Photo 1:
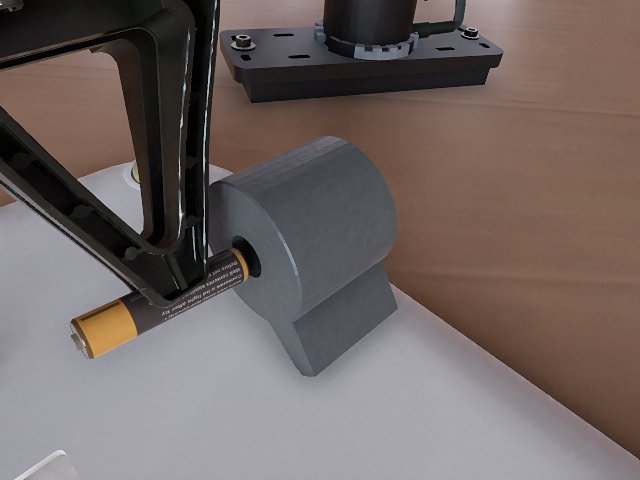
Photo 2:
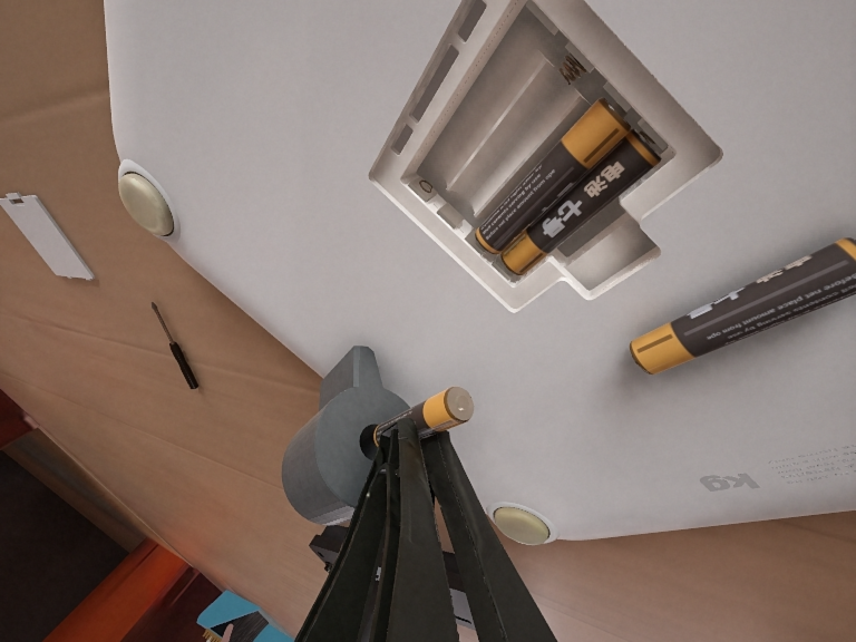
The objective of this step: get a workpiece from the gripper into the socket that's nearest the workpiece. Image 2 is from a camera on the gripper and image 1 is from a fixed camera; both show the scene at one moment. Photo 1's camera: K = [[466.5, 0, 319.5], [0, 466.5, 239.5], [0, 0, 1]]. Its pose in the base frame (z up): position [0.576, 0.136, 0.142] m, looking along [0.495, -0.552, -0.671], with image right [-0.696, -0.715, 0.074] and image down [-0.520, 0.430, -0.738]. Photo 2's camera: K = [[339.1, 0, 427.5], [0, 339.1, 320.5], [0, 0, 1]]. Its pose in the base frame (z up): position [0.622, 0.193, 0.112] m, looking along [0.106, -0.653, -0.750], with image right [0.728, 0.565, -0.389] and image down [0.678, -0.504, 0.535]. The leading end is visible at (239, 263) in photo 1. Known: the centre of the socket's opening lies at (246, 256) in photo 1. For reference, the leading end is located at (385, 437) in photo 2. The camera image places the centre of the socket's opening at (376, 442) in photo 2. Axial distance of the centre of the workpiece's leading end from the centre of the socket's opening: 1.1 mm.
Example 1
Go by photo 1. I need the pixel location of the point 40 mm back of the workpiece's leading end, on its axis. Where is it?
(95, 332)
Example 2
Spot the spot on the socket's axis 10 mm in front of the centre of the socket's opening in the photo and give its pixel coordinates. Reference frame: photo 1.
(215, 274)
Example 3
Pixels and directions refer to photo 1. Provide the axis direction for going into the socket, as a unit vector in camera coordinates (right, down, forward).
[0.71, -0.43, 0.55]
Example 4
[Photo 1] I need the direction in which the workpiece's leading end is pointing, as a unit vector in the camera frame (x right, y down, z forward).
[0.72, -0.37, 0.58]
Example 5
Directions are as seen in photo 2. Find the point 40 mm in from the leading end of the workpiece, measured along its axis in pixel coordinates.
(452, 406)
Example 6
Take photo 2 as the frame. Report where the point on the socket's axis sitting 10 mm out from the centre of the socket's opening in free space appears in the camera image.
(390, 434)
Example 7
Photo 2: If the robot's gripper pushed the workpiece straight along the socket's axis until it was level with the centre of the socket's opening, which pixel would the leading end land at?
(383, 438)
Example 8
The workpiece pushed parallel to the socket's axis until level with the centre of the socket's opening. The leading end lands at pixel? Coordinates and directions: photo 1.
(243, 261)
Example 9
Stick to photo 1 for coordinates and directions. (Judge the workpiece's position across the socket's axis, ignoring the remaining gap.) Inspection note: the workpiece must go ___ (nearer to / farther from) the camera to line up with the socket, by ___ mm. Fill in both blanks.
Nearer to, 3.4 mm
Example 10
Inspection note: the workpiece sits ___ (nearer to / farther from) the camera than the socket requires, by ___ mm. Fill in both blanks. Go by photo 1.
Farther from, 3.4 mm
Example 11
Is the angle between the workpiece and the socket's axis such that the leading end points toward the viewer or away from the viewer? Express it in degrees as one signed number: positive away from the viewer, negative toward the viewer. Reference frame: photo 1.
2.0
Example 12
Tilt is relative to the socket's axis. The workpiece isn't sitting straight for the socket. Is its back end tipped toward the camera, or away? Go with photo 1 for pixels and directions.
Toward
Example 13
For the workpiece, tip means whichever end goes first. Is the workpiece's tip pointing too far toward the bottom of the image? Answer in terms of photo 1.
Yes
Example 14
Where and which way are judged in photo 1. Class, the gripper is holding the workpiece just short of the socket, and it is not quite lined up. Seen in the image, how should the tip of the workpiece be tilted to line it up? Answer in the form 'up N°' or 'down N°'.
up 3.4°
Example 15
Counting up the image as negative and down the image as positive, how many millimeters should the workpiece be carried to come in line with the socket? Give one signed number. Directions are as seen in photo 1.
-0.7 mm
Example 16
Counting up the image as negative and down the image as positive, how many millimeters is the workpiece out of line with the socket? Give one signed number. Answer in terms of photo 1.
+0.7 mm
